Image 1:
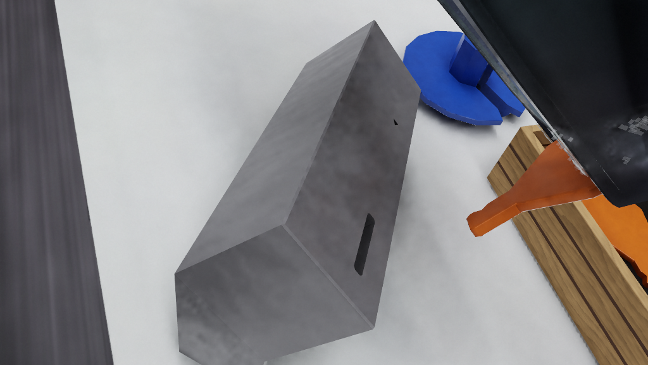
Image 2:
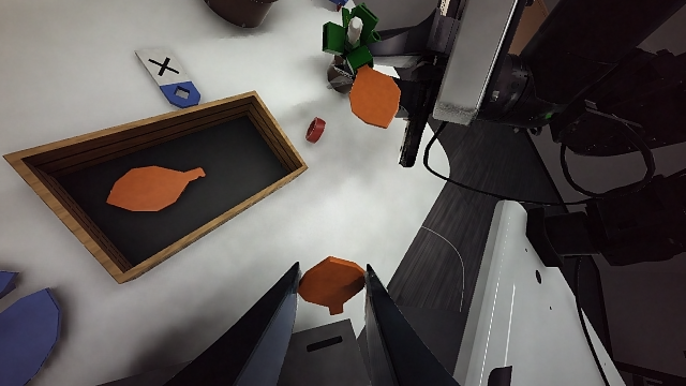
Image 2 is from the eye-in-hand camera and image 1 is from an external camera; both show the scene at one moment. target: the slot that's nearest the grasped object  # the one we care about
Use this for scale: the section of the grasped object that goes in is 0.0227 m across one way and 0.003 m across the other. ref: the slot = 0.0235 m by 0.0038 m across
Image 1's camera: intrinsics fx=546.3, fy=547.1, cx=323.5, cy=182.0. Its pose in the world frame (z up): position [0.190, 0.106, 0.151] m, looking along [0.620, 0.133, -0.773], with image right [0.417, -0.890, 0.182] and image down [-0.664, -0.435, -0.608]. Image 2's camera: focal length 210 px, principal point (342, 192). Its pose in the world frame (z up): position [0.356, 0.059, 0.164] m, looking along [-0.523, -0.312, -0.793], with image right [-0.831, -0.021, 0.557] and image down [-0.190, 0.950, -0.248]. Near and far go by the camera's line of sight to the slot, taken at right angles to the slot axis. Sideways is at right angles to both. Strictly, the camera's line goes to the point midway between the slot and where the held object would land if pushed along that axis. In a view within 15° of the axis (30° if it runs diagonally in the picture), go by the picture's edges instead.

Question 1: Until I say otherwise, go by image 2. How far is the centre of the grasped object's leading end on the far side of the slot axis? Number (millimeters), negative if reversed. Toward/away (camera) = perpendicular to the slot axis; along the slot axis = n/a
+6
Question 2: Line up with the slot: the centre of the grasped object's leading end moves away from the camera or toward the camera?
toward
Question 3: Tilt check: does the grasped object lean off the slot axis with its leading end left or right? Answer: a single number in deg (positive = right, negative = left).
+10
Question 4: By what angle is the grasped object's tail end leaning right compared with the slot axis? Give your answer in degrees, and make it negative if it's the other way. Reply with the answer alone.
-10
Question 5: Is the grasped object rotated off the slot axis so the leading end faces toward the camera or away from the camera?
away
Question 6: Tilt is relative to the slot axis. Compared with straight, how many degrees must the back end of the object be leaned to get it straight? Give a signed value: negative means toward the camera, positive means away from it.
+12°
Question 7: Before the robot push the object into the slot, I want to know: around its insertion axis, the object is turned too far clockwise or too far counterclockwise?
Too far clockwise
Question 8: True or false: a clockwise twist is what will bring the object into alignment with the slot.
False
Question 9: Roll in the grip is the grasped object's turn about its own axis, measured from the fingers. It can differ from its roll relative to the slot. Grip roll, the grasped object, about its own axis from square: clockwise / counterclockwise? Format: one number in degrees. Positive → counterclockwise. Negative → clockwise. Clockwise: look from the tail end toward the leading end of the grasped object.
+12
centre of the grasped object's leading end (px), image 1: (470, 227)
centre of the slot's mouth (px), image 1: (365, 242)
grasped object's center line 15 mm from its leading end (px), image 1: (525, 195)
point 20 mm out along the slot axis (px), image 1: (428, 217)
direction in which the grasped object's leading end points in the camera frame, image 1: [-0.79, 0.54, 0.29]
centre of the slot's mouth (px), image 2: (324, 343)
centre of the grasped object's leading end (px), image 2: (336, 311)
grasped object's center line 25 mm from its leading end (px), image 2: (334, 293)
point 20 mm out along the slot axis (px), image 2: (330, 329)
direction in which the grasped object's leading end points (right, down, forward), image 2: [0.03, 0.75, 0.66]
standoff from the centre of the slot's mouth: 29 mm
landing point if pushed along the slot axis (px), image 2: (327, 333)
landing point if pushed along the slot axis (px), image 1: (373, 263)
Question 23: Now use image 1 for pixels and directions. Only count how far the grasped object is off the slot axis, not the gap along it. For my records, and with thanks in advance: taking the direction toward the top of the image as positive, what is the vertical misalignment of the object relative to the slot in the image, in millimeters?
-6 mm
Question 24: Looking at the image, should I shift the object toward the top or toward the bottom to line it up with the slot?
Shift it toward the top of the image.
